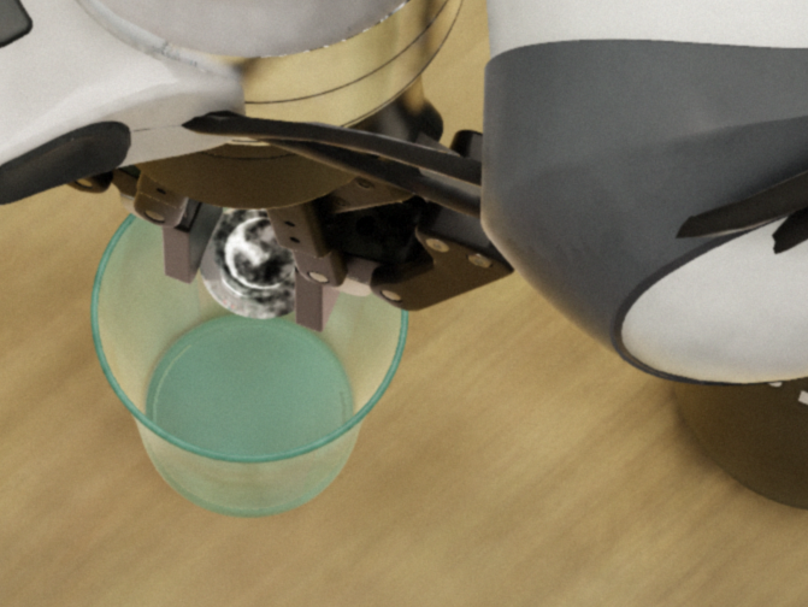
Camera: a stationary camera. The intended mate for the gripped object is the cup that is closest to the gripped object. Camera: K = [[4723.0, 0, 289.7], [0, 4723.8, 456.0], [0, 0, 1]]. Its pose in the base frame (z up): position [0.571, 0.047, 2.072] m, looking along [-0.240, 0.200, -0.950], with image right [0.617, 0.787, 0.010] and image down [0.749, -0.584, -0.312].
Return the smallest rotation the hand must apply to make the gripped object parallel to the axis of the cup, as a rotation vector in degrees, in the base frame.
[-1, 1, 0]

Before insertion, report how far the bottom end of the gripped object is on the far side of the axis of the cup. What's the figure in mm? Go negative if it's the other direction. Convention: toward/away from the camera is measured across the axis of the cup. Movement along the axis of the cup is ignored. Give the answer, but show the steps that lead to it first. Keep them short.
Bottom at (262, 259), cup at (249, 310)
Gap along the axis ≈ 8.3 mm
Pushed straight in, it lands at (262, 270)
Its miss has a component of 39.8 px further from the camera
Scale that way ≈ 3.81 px/mm
Offset = 39.8 / 3.81 = 10.4 mm
Answer: 10.4

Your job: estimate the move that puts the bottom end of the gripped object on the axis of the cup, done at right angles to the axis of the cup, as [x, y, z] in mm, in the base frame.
[6.3, -8.9, 0.0]

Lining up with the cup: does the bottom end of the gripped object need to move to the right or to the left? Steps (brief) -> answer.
Bottom at (262, 259), cup at (249, 310)
Gap along the axis ≈ 8.3 mm
Pushed straight in, it lands at (262, 270)
Its miss has a component of 12.5 px to the right
Scale that way ≈ 4.06 px/mm
Offset = 12.5 / 4.06 = 3.1 mm
Answer: left

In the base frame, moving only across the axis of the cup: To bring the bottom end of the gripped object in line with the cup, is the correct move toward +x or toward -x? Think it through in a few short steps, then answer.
Move to the right ≈ -3.1 mm, along [0.62, 0.78, 0.00]
Move further from the camera ≈ -10.4 mm, along [-0.78, 0.62, 0.00]
x: -3.1 × 0.62 + -10.4 × -0.78 = 6.2 mm
Answer: +x

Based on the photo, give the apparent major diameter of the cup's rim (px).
304 px

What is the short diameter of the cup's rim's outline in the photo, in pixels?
284 px

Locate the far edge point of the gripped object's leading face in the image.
(263, 199)

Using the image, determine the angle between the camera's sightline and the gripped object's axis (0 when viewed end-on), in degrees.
21 degrees

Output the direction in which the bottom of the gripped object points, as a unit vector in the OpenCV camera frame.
[0.01, 0.31, 0.95]

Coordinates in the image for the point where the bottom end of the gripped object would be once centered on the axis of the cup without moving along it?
(249, 299)
